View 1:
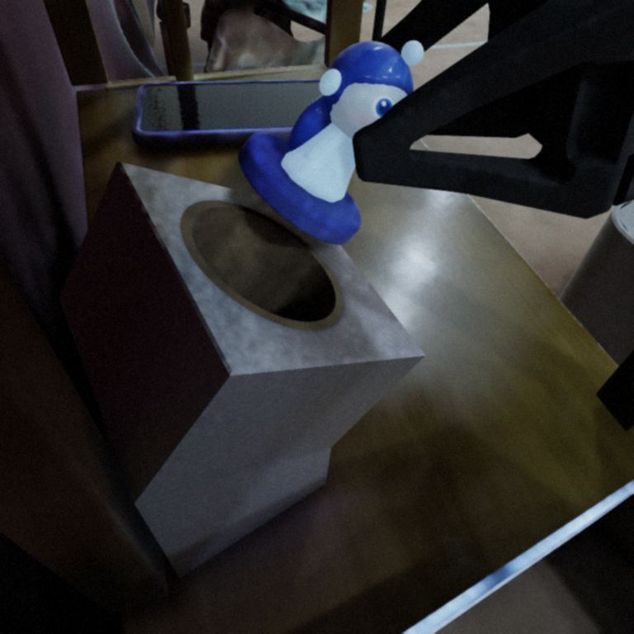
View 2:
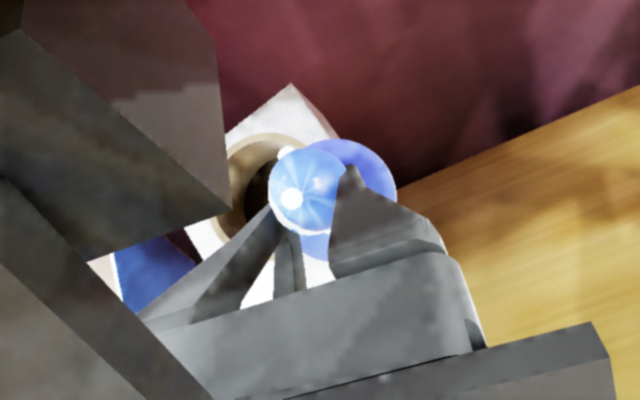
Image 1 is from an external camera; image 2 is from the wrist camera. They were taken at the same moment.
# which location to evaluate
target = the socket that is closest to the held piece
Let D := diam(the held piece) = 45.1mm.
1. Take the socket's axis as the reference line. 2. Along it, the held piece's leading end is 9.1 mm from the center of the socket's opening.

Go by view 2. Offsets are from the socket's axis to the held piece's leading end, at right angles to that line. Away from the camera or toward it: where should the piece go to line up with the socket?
Away from it
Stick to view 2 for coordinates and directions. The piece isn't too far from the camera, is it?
No, it isn't.
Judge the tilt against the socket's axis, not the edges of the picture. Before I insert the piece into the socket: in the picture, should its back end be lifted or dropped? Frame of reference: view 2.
Lifted
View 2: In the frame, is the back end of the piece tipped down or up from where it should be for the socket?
down
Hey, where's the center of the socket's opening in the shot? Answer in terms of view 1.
[268, 261]
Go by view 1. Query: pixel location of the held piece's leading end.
[296, 195]
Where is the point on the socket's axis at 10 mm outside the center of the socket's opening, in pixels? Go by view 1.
[286, 234]
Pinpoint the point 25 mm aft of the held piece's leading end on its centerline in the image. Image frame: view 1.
[345, 133]
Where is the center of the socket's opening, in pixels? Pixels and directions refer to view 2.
[265, 196]
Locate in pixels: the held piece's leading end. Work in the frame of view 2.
[336, 200]
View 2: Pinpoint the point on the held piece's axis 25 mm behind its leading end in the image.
[319, 198]
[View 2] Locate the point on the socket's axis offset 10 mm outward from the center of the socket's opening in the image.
[256, 193]
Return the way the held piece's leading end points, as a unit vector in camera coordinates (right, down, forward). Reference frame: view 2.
[0.26, 0.03, 0.97]
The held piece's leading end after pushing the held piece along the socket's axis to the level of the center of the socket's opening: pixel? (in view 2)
[341, 202]
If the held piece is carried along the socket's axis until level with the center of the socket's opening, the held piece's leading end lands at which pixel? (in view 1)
[282, 217]
